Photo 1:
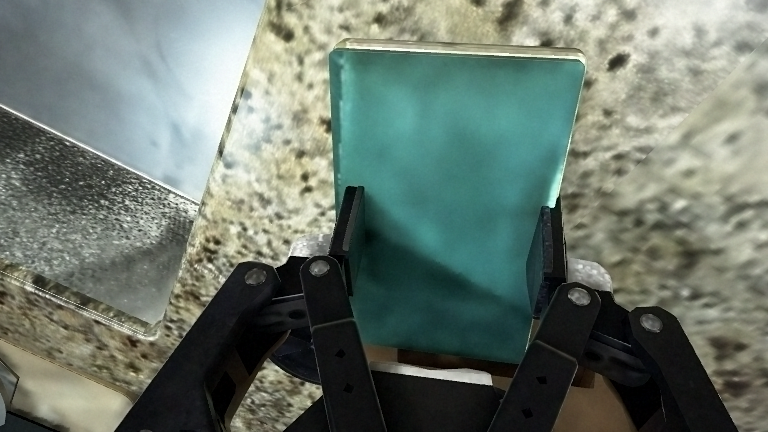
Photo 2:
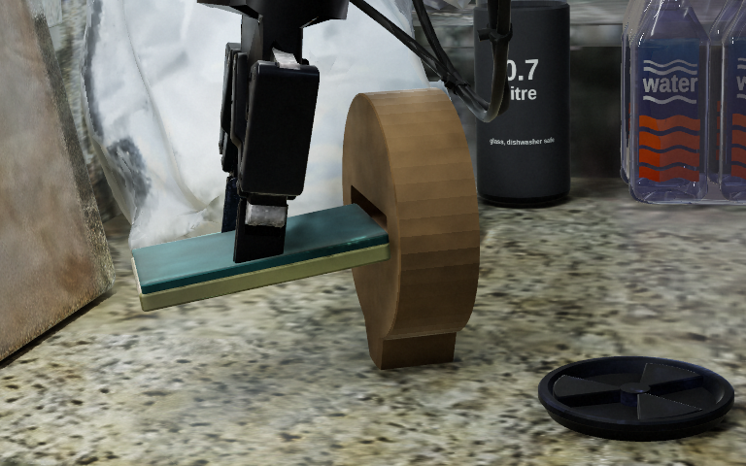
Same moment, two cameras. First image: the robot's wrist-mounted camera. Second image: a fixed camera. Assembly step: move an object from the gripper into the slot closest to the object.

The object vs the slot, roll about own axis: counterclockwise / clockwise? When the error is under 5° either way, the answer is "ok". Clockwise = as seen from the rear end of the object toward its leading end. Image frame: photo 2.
ok
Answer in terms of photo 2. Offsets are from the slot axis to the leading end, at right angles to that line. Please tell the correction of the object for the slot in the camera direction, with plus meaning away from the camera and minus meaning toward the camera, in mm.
+23.7 mm
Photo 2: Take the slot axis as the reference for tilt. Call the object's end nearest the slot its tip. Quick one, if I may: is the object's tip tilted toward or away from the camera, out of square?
Toward
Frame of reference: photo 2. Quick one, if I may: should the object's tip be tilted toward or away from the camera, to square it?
Away
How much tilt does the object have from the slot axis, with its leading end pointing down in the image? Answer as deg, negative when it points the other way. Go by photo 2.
-6.5
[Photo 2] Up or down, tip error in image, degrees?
Up 6.5°
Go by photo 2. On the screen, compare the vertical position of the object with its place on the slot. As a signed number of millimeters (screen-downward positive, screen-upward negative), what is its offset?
+6.6 mm
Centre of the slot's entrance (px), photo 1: (491, 355)
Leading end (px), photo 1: (432, 342)
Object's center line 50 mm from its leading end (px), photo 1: (439, 241)
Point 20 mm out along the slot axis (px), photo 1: (497, 323)
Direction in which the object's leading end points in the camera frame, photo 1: [-0.01, 0.87, 0.50]
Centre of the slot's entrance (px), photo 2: (368, 217)
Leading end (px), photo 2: (373, 229)
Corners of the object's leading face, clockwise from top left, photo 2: (355, 202), (389, 233), (393, 260), (359, 225)
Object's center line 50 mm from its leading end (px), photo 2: (275, 250)
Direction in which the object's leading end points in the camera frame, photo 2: [0.96, -0.20, 0.18]
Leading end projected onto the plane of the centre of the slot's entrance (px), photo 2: (379, 229)
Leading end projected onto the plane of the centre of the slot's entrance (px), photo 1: (431, 346)
